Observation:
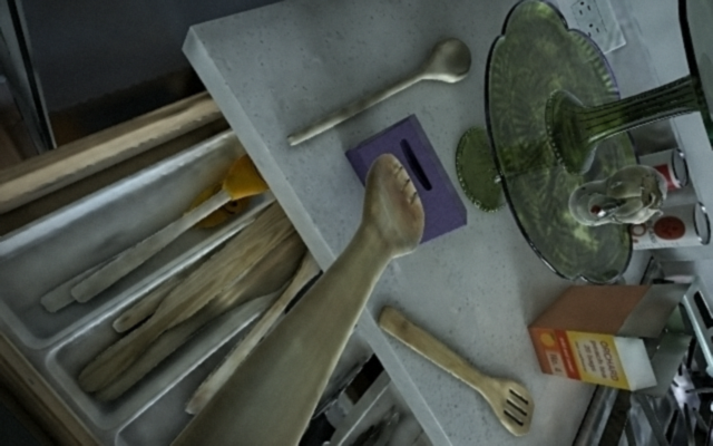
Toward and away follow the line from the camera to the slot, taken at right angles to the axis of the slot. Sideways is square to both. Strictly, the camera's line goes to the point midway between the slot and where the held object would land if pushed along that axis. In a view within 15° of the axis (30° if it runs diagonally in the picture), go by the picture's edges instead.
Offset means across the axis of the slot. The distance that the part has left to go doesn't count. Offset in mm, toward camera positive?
1.8 mm

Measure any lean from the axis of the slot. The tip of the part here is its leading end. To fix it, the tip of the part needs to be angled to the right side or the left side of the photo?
It needs to be angled to the left side.

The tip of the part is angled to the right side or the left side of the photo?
It is angled to the right side.

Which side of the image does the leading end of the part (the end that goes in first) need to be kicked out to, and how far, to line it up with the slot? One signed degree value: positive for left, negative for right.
2°
